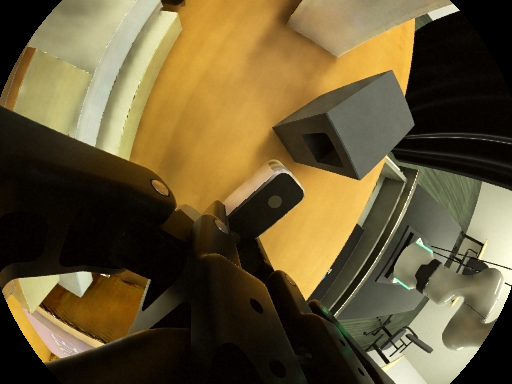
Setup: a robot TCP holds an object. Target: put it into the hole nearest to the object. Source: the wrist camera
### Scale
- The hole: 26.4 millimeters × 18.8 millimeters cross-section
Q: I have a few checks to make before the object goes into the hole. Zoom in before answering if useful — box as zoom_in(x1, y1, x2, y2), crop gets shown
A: zoom_in(220, 80, 400, 260)
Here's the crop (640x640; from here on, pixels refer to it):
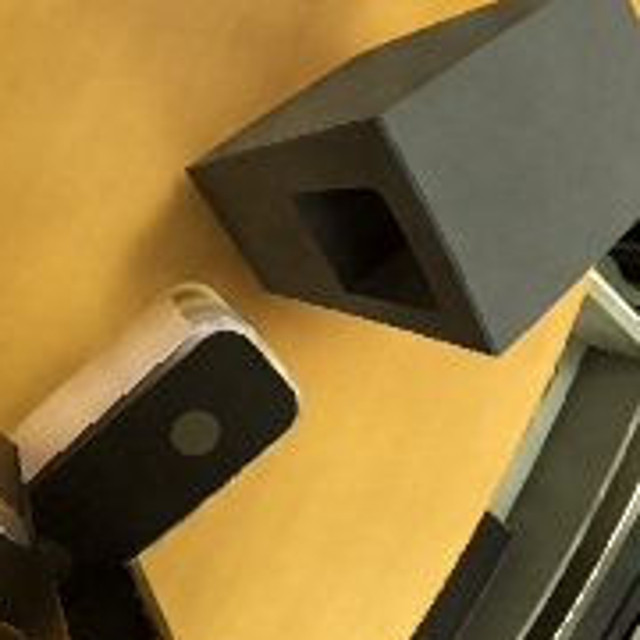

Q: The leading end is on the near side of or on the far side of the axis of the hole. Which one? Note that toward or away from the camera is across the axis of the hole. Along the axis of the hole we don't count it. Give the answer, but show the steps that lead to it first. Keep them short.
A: Leading end at [252, 331], hole at [360, 247]
Gap along the axis ≈ 20.2 mm
Pushed straight in, it lands at [365, 243]
Its miss has a component of 6.7 px to the near side
Scale that way ≈ 2.9 px/mm
Offset = 6.7 / 2.9 = 2.3 mm
Answer: near side

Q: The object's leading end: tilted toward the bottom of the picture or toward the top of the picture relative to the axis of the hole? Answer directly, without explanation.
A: up

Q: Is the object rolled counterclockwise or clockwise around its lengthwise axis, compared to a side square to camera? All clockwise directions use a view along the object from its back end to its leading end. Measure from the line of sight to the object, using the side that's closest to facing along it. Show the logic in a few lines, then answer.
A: Across its leading end, its midline runs from [215, 289] to [285, 370]
Square to the camera, that would run from [214, 288] to [289, 374]
So it's rolled about 20° clockwise
Answer: clockwise

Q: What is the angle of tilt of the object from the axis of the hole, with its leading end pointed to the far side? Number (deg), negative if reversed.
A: -11

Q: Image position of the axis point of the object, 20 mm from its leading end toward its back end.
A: [137, 432]

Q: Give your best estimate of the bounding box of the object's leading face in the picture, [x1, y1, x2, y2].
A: [198, 273, 316, 403]

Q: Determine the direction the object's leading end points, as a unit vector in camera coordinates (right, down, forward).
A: [0.73, -0.65, -0.18]
